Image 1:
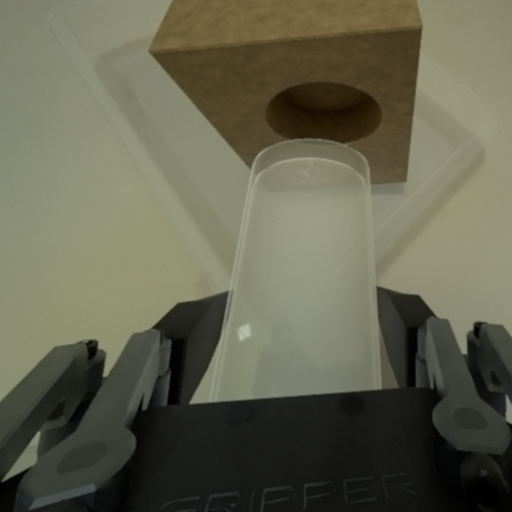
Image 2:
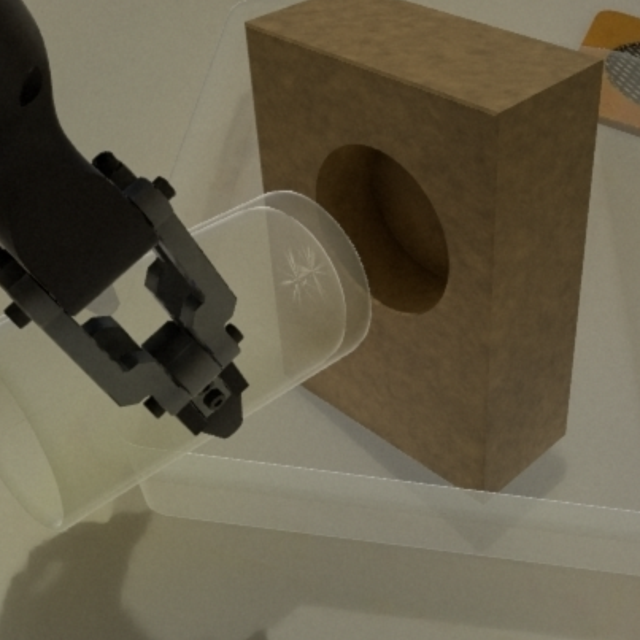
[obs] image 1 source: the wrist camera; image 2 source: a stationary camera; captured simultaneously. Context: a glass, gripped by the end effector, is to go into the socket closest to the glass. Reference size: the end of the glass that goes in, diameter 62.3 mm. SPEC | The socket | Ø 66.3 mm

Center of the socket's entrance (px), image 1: (324, 119)
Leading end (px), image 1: (312, 165)
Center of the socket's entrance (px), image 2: (378, 232)
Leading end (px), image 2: (314, 269)
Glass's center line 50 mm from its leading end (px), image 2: (198, 332)
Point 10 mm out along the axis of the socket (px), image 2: (358, 243)
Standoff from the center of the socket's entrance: 24.9 mm
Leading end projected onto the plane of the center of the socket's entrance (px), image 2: (364, 241)
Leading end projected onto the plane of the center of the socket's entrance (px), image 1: (314, 127)

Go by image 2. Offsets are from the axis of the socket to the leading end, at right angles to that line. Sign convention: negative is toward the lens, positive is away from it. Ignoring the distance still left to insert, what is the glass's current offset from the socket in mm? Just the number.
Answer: 10.3

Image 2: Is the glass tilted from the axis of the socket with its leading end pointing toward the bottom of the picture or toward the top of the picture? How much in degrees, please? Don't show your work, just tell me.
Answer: Down, 1°

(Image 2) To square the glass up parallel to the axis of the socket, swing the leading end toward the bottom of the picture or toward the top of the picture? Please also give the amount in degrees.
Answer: Up, 1°
